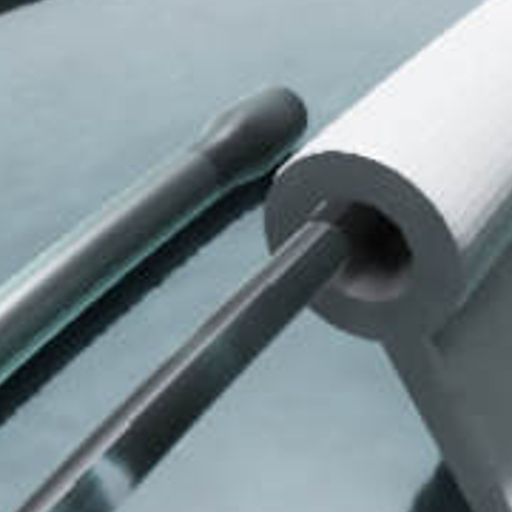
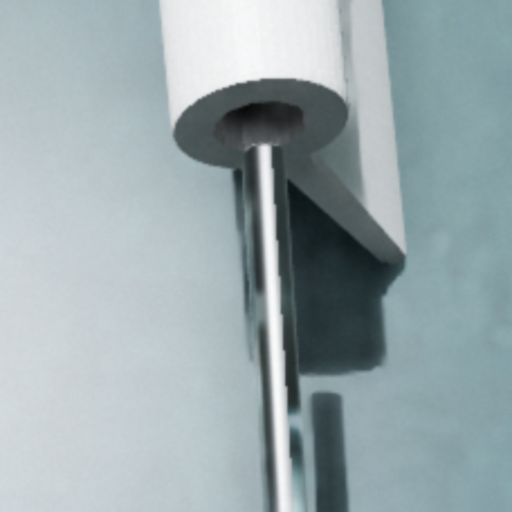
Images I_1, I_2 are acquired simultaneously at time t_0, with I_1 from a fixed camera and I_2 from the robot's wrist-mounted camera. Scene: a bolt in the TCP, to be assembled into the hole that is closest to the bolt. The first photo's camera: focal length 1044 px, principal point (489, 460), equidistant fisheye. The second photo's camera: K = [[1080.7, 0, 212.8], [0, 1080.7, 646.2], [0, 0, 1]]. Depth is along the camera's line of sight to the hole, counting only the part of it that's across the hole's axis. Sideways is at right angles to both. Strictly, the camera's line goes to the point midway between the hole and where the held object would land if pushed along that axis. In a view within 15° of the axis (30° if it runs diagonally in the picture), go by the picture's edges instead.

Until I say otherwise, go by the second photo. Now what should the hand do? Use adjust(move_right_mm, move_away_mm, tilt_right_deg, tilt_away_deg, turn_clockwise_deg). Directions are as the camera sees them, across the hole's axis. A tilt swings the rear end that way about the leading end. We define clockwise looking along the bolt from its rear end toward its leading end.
adjust(0.0, 3.2, 2, 0, 0)
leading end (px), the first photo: (329, 242)
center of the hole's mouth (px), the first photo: (358, 251)
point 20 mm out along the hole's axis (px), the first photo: (219, 405)
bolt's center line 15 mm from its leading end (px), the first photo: (212, 357)
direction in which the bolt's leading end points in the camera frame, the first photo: [0.41, -0.64, 0.65]
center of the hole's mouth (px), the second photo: (260, 127)
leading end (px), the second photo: (262, 150)
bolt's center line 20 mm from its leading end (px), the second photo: (275, 350)
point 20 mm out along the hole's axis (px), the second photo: (278, 320)
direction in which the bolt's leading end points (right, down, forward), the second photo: [-0.06, -1.00, 0.03]
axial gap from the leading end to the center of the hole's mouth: 4 mm
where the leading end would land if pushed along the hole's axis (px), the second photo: (259, 110)
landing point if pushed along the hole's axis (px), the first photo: (354, 216)
